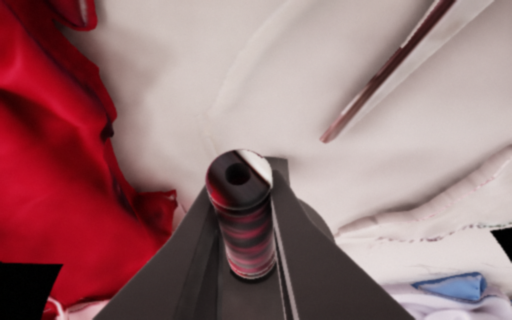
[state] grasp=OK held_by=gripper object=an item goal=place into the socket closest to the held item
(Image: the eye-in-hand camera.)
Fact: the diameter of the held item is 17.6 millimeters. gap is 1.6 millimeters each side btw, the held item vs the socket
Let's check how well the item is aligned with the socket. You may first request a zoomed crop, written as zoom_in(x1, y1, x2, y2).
zoom_in(160, 80, 400, 320)
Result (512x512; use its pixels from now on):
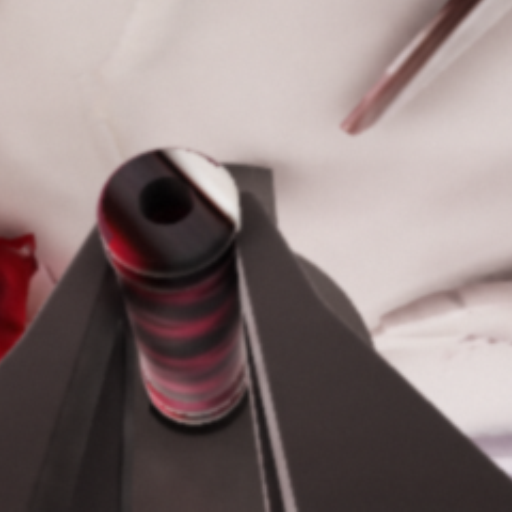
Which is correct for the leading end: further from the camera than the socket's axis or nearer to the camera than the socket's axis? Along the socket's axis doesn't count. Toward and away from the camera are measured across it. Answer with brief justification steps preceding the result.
Leading end at (196, 374), socket at (197, 381)
Gap along the axis ≈ 14.9 mm
Pushed straight in, it lands at (202, 409)
Its miss has a component of 28.1 px nearer to the camera
Scale that way ≈ 5.11 px/mm
Offset = 28.1 / 5.11 = 5.5 mm
Final answer: nearer
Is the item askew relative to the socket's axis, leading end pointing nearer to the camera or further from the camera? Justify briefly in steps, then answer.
If it were straight, the item would be seen about 25° from end-on
It's seen about 23° from end-on
Its rear end leans 25 - 23 = 2° nearer to the camera, so its leading end points further from the camera
Final answer: further
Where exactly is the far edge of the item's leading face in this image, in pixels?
(187, 328)
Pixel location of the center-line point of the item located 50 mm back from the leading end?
(169, 218)
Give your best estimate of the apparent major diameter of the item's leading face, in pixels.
104 px
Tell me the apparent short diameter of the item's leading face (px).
97 px
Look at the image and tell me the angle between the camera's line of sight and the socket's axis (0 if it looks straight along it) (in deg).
24°
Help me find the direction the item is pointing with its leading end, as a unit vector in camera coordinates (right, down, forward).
[0.06, 0.57, 0.82]
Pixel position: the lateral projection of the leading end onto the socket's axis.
(190, 346)
